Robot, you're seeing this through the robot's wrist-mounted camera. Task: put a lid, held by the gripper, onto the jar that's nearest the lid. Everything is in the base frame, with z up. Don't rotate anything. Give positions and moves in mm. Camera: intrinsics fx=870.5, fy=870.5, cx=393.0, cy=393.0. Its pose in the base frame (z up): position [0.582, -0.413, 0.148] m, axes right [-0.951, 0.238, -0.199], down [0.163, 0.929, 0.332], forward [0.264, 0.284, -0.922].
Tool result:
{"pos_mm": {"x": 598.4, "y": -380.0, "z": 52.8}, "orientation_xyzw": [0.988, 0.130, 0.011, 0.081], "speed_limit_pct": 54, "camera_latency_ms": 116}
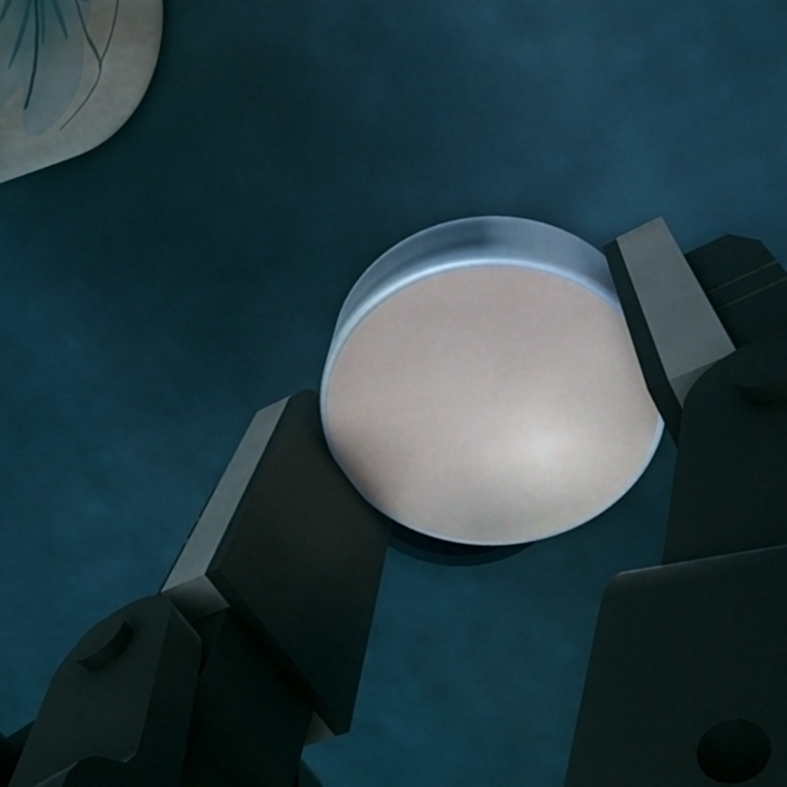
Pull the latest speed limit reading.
54%
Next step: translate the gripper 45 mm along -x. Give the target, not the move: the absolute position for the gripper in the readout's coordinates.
{"x": 553.4, "y": -380.0, "z": 52.8}
